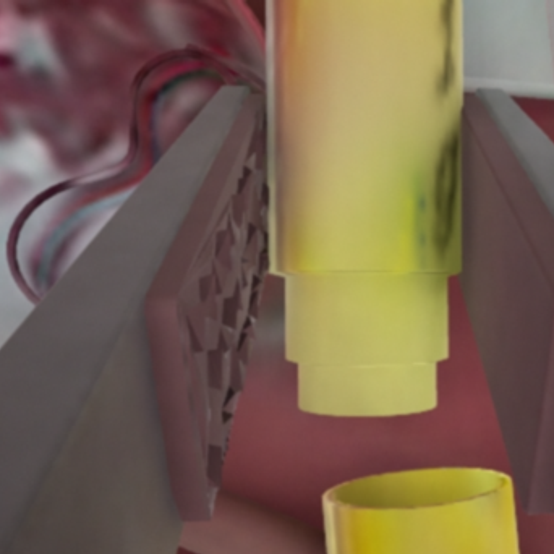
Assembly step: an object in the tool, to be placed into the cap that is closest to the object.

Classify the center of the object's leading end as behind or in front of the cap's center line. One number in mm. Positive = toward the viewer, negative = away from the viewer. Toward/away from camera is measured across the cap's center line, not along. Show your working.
Leading end at (367, 405), cap at (417, 487)
Gap along the axis ≈ 11.2 mm
Pushed straight in, it lands at (376, 495)
Its miss has a component of 4.0 px toward the viewer
Scale that way ≈ 1.72 px/mm
Offset = 4.0 / 1.72 = 2.3 mm
So: +2.3
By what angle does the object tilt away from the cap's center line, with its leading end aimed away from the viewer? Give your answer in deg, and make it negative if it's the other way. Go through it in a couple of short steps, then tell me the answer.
If it were straight, the object would be seen about 85° from end-on
It's seen about 82° from end-on
Its back end leans 85 - 82 = 3° toward the viewer, so its leading end points away from the viewer
So: +3
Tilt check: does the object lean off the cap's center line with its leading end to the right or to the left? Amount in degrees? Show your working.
Leading end at (367, 405)
30 mm back along its center line: (365, 163)
If it were straight, that would be at (346, 167)
The difference has a component of 20.1 px to the right
At about 8.0 px/mm, that's 20.1 / 8.0 = 2.5 mm
Its back end leans asin(2.5 / 30) = 5° that way, so its leading end points to the left
So: Left, 5°
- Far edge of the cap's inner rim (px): (413, 471)
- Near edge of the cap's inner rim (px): (421, 506)
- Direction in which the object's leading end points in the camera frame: [0.01, 1.00, 0.02]
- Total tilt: 6°
